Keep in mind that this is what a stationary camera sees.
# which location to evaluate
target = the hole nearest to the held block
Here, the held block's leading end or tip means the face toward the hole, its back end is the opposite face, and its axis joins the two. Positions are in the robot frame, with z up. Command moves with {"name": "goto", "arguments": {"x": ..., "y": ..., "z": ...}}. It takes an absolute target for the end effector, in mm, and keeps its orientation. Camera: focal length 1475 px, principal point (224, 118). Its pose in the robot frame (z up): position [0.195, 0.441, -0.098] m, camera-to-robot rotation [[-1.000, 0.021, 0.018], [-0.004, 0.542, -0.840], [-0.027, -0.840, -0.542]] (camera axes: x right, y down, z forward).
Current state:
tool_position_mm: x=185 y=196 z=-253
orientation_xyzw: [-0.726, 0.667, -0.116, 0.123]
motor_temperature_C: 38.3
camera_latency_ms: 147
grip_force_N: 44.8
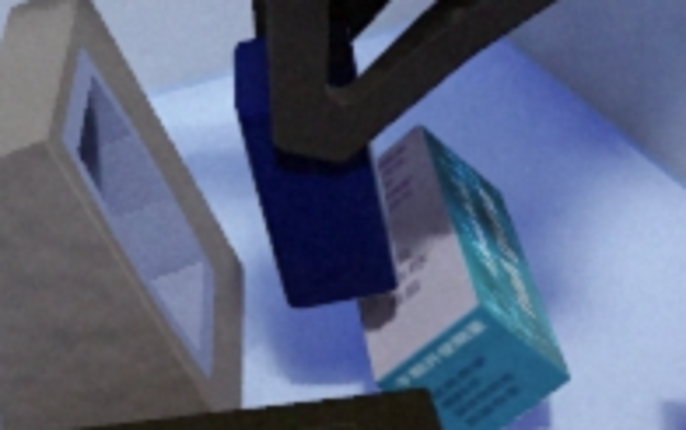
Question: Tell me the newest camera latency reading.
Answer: 147 ms
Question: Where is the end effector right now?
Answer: x=185 y=196 z=-253
